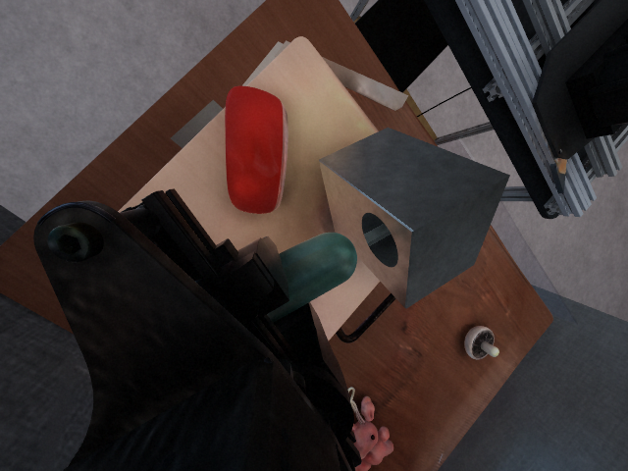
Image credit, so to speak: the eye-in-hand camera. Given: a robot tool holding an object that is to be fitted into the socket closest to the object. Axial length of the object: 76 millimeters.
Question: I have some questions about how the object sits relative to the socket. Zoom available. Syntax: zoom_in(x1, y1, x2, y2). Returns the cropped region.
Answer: zoom_in(280, 170, 460, 350)
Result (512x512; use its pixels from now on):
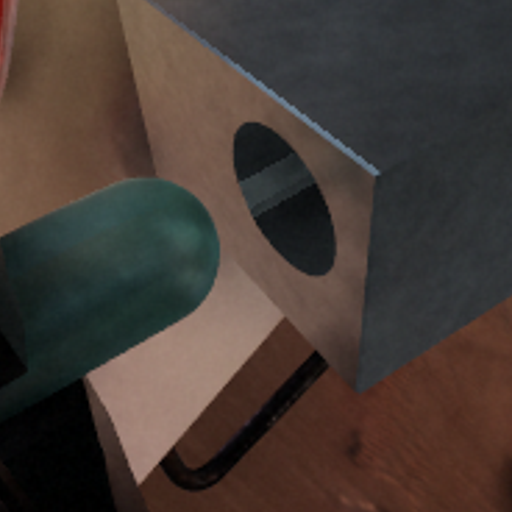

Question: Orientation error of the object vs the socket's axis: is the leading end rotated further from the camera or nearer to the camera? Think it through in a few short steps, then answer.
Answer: If it were straight, the object would be seen about 72° from end-on
It's seen about 85° from end-on
Its rear end leans 85 - 72 = 13° further from the camera, so its leading end points nearer to the camera
So: Nearer

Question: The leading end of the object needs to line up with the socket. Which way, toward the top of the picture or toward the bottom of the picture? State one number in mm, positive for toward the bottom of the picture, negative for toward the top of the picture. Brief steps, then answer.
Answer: Leading end at (210, 215), socket at (279, 200)
Gap along the axis ≈ 11.7 mm
Pushed straight in, it lands at (273, 180)
Its miss has a component of 21.0 px toward the top of the picture
Scale that way ≈ 6.42 px/mm
Offset = 21.0 / 6.42 = 3.3 mm
So: 3.3

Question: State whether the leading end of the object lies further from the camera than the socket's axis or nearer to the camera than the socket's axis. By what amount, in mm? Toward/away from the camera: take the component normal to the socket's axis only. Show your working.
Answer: Leading end at (210, 215), socket at (279, 200)
Gap along the axis ≈ 11.7 mm
Pushed straight in, it lands at (273, 180)
Its miss has a component of 5.1 px nearer to the camera
Scale that way ≈ 2.56 px/mm
Offset = 5.1 / 2.56 = 2.0 mm
So: Nearer, 2.0 mm

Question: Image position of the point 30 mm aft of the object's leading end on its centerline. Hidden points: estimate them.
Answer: (39, 308)
